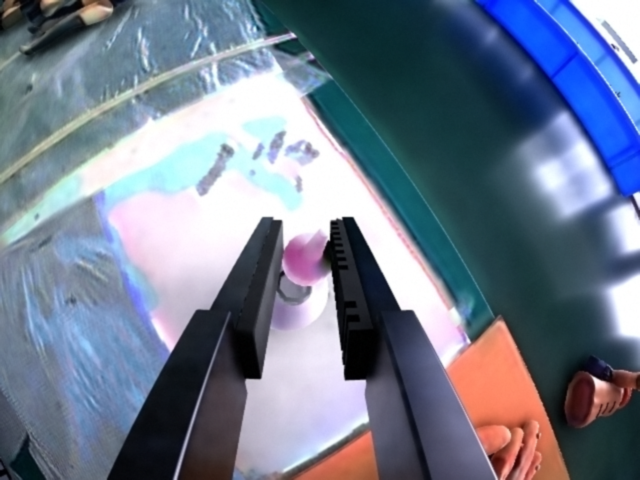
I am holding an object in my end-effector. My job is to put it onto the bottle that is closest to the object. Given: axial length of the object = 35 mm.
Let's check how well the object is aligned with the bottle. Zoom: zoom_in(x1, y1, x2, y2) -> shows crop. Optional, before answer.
zoom_in(250, 200, 380, 330)
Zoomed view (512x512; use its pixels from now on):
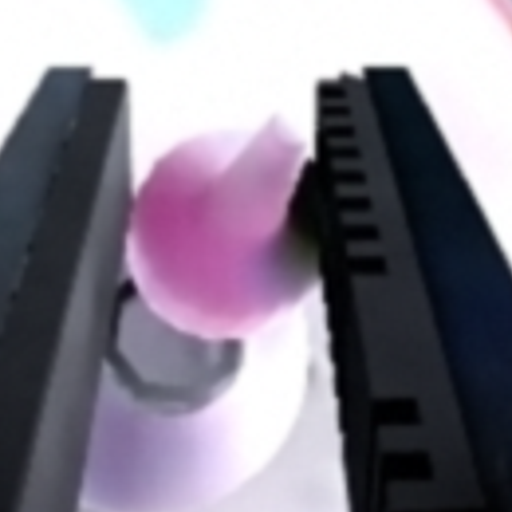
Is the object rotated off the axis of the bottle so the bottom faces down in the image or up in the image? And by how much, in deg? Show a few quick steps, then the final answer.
Bottom at (220, 246)
30 mm back along its center line: (273, 145)
If it were straight, that would be at (276, 153)
The difference has a component of 7.4 px up in the image
At about 15.32 px/mm, that's 7.4 / 15.32 = 0.5 mm
Its top leans asin(0.5 / 30) = 1° that way, so its bottom points down in the image
Final answer: 1° down
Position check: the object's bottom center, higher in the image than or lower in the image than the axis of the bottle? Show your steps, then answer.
Bottom at (220, 246), bottle at (171, 332)
Gap along the axis ≈ 2.0 mm
Pushed straight on, it lands at (217, 250)
Its miss has a component of 83.3 px up in the image
Scale that way ≈ 11.3 px/mm
Offset = 83.3 / 11.3 = 7.4 mm
Final answer: higher
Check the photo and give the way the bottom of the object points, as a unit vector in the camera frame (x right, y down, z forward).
[-0.16, 0.28, 0.95]
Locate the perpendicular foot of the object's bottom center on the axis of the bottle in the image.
(172, 329)
